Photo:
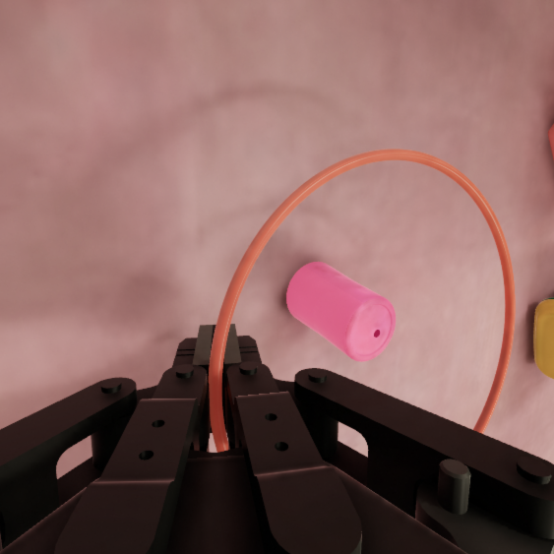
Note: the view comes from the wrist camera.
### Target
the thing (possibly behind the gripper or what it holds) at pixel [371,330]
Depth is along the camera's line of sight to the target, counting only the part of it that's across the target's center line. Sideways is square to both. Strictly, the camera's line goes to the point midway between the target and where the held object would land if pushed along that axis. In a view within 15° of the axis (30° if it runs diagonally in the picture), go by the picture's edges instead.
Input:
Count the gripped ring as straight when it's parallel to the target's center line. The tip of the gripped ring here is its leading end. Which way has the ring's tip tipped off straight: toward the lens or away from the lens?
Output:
Away from the lens, by 5°.
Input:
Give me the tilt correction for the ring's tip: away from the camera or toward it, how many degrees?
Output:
Toward the camera, 5°
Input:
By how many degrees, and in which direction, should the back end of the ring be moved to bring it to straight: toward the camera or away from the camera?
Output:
5°, away from the camera
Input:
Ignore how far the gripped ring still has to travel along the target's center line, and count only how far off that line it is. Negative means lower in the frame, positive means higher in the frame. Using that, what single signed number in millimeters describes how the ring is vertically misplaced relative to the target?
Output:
-2.6 mm
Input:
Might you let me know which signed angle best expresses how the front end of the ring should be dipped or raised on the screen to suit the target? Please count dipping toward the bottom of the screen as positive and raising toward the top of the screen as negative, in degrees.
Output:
-6°
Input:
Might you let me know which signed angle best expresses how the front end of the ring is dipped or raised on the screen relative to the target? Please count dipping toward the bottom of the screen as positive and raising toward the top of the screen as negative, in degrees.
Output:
+6°
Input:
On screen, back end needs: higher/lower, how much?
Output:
Lower, 6°
